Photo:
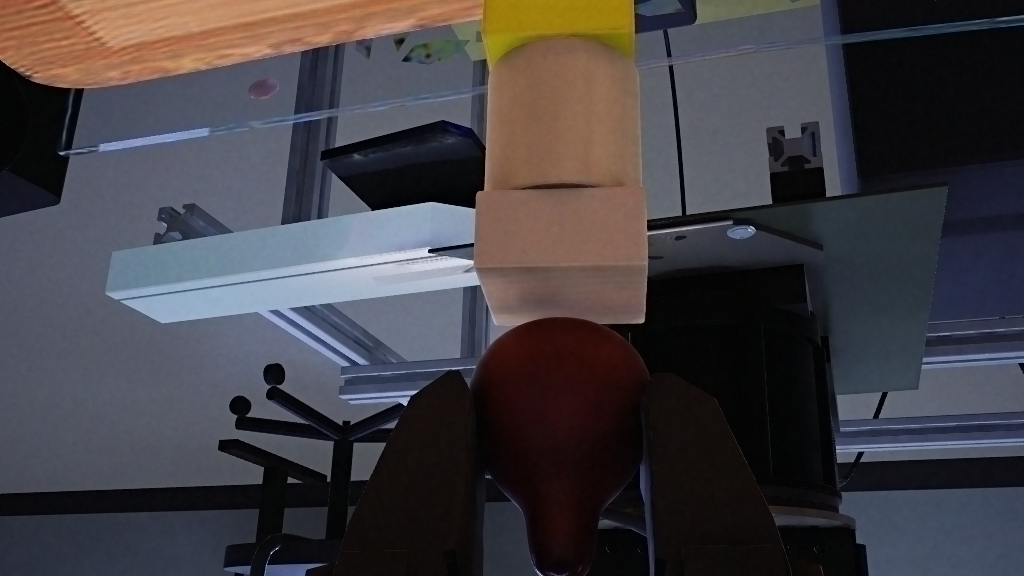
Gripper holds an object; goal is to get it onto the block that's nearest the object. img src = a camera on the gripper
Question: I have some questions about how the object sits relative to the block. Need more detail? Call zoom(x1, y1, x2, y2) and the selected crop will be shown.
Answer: zoom(370, 96, 850, 576)
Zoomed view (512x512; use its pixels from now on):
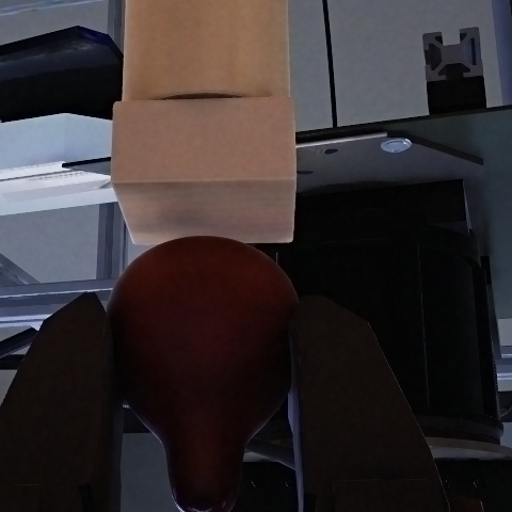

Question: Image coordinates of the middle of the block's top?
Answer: (207, 215)

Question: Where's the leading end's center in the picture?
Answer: (202, 275)

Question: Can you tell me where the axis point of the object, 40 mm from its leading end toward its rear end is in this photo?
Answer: (205, 494)

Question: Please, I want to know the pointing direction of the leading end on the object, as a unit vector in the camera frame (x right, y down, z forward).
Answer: [0.03, -0.74, 0.67]

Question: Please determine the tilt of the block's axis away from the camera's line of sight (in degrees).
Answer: 69 deg

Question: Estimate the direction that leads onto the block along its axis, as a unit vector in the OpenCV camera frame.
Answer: [0.02, -0.93, 0.37]

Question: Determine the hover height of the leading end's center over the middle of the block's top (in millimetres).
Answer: 9.6 mm

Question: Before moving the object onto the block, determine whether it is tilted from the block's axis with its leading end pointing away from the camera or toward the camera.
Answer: away

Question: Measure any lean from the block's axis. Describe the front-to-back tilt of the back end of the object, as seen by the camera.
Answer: Leaning toward the camera

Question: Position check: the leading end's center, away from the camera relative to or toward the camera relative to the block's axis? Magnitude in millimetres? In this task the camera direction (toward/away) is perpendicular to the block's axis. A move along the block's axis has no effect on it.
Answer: away, 3.4 mm

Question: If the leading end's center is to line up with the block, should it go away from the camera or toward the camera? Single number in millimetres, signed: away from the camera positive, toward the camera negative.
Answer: -3.4

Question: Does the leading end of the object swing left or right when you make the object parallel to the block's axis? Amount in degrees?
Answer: right, 1 deg

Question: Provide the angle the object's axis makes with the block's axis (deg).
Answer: 21 deg
